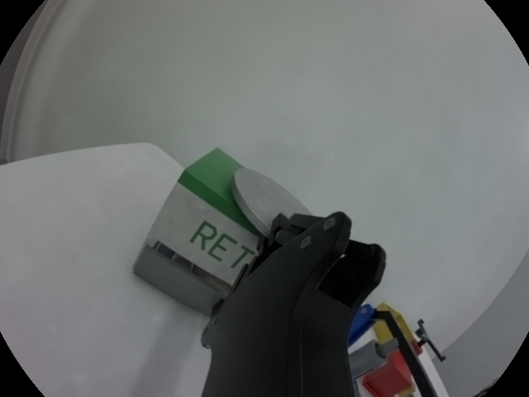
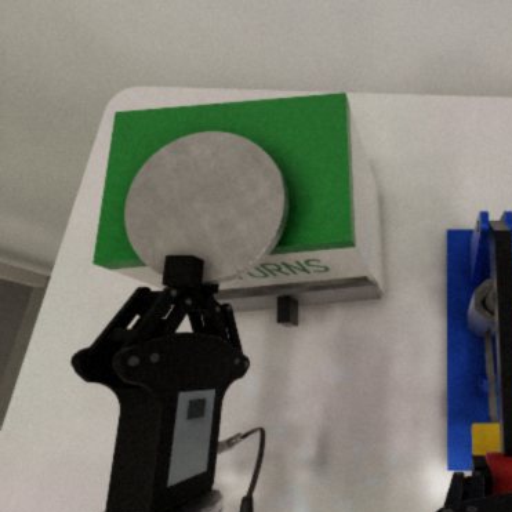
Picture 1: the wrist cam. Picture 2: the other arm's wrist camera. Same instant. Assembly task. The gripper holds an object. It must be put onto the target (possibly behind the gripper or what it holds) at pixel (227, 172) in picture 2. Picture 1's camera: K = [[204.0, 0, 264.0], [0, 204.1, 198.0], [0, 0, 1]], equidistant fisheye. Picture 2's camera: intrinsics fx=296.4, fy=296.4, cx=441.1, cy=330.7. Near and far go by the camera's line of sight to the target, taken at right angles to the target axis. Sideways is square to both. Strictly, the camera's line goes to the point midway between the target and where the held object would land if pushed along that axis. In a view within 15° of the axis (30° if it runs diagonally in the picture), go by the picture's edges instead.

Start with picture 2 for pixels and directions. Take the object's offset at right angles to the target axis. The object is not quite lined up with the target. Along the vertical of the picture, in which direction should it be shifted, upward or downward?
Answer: Upward
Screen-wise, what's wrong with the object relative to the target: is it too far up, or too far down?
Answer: It's too far down on the screen.
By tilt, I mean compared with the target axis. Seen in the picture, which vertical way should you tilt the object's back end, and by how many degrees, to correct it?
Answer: Up, 4°
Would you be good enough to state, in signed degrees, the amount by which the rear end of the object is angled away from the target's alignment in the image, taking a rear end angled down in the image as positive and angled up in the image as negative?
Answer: +4°
